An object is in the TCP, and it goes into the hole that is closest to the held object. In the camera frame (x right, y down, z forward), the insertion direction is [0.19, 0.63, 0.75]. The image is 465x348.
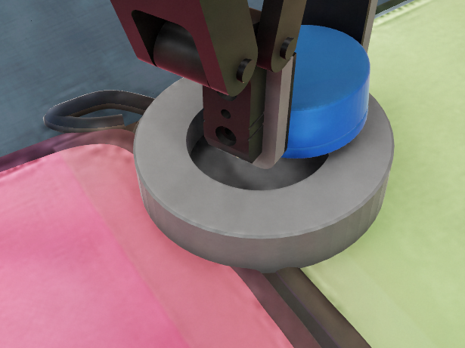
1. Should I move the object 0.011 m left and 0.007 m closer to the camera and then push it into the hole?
No. Tilt the object's top 2 degrees right and 2 degrees closer to the camera, pivoting on its bottom. Then make that move, and guide it straight in.
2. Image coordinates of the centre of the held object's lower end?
(295, 113)
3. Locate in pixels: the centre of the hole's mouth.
(257, 136)
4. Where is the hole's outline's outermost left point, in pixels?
(186, 135)
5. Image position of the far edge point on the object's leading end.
(295, 72)
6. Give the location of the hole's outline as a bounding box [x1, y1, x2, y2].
[186, 88, 333, 190]
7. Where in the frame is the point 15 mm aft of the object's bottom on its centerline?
(295, 74)
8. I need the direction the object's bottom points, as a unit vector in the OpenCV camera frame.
[0.22, 0.67, 0.71]
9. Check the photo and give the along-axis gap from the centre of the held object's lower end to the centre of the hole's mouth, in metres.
0.003 m
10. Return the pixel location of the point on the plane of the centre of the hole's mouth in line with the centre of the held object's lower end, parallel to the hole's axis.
(294, 120)
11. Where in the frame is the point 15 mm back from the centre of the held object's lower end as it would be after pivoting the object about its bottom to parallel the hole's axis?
(297, 75)
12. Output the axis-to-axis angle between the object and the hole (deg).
3 degrees
